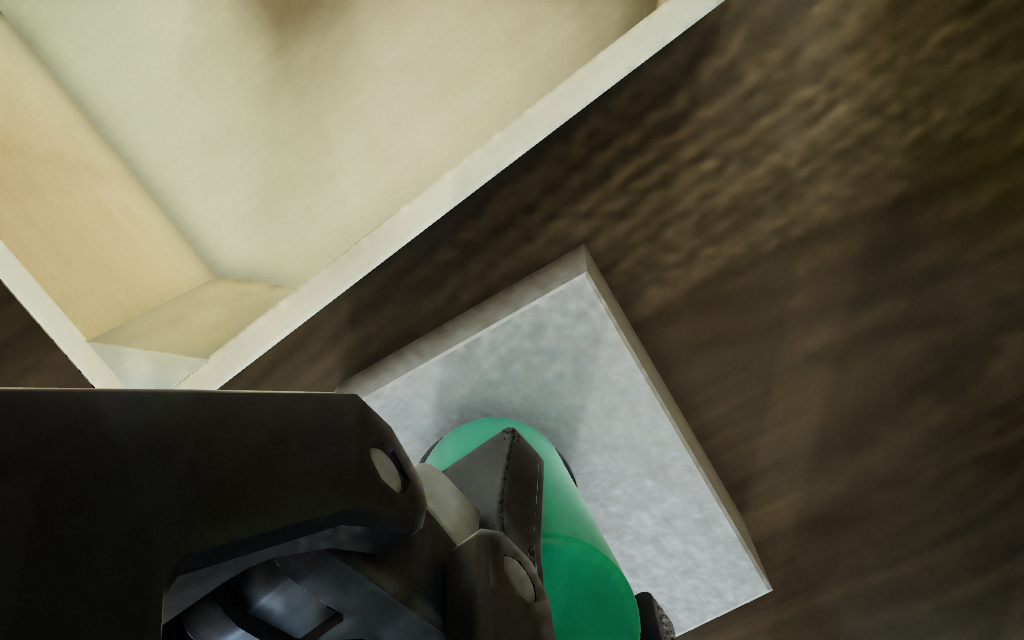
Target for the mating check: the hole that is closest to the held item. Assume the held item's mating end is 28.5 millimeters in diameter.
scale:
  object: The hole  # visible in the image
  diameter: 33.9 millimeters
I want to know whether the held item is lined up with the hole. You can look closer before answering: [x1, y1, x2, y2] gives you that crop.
[320, 290, 660, 630]
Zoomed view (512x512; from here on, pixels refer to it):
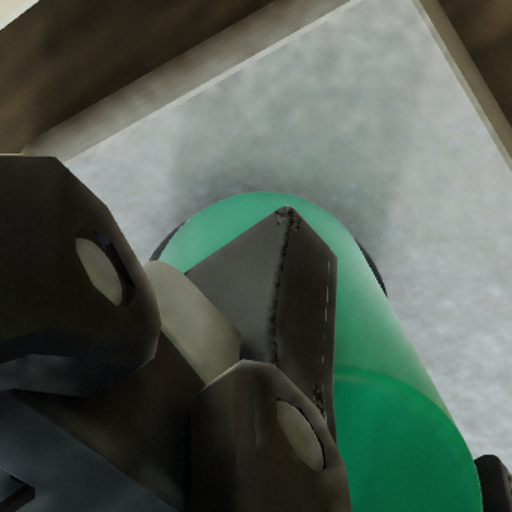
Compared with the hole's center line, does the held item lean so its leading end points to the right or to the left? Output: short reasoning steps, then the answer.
Leading end at (259, 298)
10 mm back along its center line: (266, 324)
If it were straight, that would be at (253, 332)
The difference has a component of 11.8 px to the right
At about 8.26 px/mm, that's 11.8 / 8.26 = 1.4 mm
Its tail end leans asin(1.4 / 10) = 8° that way, so its leading end points to the left
=> Left
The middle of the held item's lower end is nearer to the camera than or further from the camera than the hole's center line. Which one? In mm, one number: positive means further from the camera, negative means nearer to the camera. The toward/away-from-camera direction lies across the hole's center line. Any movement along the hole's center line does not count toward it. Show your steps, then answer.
Leading end at (259, 298), hole at (261, 322)
Gap along the axis ≈ 3.2 mm
Pushed straight in, it lands at (261, 288)
Its miss has a component of 33.1 px nearer to the camera
Scale that way ≈ 7.09 px/mm
Offset = 33.1 / 7.09 = 4.7 mm
=> -4.7
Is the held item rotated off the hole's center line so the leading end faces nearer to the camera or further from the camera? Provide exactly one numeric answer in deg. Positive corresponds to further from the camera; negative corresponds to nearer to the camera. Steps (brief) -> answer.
Leading end at (259, 298)
10 mm back along its center line: (266, 324)
If it were straight, that would be at (253, 332)
The difference has a component of 9.0 px nearer to the camera
At about 7.62 px/mm, that's 9.0 / 7.62 = 1.2 mm
Its tail end leans asin(1.2 / 10) = 7° that way, so its leading end points further from the camera
=> 7
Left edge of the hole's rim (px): (133, 298)
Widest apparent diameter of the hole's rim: 257 px
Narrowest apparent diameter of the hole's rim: 239 px
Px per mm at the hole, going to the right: 7.6
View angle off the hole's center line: 25 degrees
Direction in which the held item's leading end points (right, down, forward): [-0.10, -0.14, 0.98]
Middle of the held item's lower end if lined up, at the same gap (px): (259, 332)
